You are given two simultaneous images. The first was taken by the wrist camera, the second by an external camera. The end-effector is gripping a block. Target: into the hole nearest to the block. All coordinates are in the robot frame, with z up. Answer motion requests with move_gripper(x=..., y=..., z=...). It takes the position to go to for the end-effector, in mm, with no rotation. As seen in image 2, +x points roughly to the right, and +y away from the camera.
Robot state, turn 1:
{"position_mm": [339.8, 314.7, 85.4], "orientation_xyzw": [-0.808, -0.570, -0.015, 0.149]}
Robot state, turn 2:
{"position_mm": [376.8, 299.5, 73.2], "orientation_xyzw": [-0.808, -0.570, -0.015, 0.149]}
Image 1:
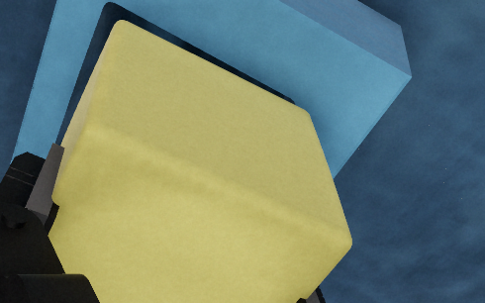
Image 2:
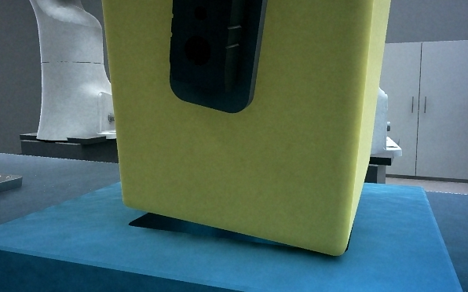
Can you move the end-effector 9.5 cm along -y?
move_gripper(x=376.8, y=204.5, z=73.2)
